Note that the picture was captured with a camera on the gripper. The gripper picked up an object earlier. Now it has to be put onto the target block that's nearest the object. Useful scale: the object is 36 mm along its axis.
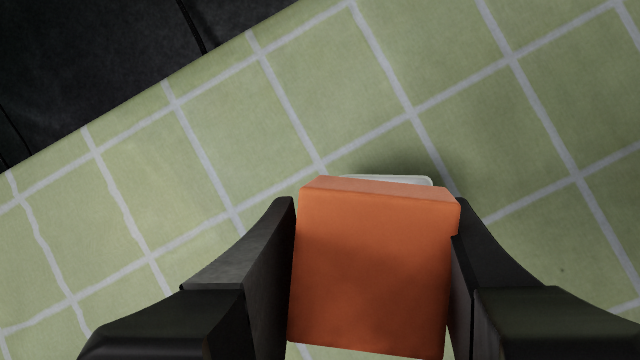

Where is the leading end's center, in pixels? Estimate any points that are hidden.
[375, 244]

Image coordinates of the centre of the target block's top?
[378, 227]

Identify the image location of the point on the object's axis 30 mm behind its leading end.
[372, 269]

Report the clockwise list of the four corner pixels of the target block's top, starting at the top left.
[330, 178], [430, 180], [428, 277], [328, 271]

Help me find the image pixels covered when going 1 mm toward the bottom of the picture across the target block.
3.0

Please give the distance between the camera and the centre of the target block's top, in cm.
20.2 cm

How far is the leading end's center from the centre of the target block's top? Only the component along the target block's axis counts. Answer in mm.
Hard to tell from nearly end-on: about 18 to 40 mm. A side view would help.

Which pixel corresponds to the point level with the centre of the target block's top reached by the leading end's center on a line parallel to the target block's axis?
[384, 229]

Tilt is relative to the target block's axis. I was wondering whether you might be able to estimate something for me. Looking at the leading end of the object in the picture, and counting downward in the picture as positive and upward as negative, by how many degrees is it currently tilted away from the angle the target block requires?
-3°

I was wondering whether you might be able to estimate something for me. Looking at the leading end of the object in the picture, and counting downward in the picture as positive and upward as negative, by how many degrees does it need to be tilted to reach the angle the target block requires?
+3°

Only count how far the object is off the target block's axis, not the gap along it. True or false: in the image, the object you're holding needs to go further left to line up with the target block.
True

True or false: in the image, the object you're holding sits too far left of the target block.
False

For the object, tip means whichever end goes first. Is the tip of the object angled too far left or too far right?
Too far left

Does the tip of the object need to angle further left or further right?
Further right
